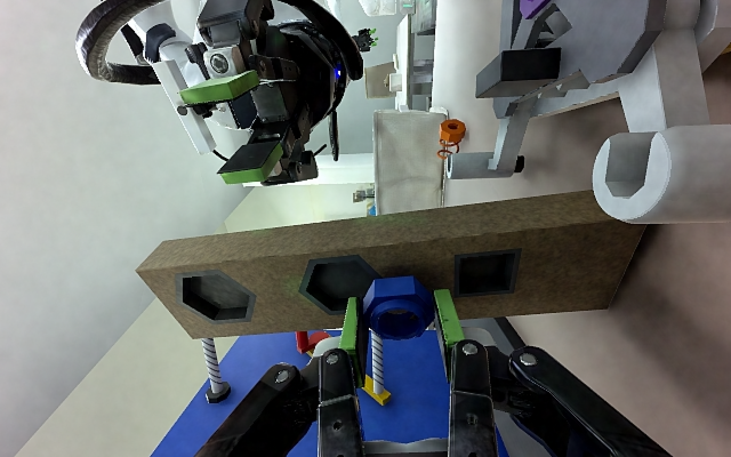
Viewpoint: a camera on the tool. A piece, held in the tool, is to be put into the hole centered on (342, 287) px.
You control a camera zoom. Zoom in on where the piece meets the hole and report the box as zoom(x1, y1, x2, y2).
zoom(220, 90, 560, 430)
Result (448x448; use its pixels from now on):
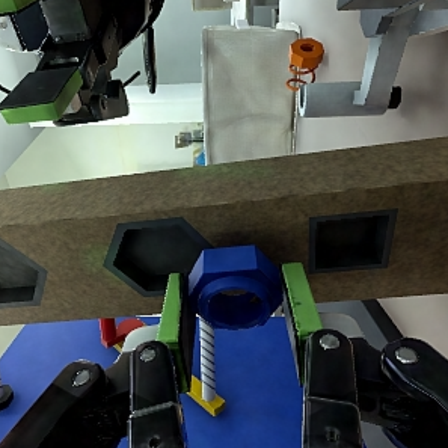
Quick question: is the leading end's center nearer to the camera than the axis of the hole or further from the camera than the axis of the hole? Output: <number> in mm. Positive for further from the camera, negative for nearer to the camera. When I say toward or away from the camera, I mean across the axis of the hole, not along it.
-4
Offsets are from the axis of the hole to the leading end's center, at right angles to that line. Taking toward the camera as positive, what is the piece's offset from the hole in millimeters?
4 mm
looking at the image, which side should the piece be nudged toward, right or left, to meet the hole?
left
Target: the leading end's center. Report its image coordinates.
(233, 276)
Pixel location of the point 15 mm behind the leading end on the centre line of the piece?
(235, 307)
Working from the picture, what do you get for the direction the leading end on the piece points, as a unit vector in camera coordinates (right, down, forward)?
[0.04, -0.57, 0.82]
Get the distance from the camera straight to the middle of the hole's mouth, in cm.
17.4 cm
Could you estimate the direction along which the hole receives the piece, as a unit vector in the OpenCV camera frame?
[0.04, -0.58, 0.81]
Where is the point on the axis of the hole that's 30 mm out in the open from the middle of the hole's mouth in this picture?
(153, 320)
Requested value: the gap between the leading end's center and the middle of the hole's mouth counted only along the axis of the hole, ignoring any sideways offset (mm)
11 mm
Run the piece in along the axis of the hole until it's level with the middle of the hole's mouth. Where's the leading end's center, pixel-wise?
(232, 257)
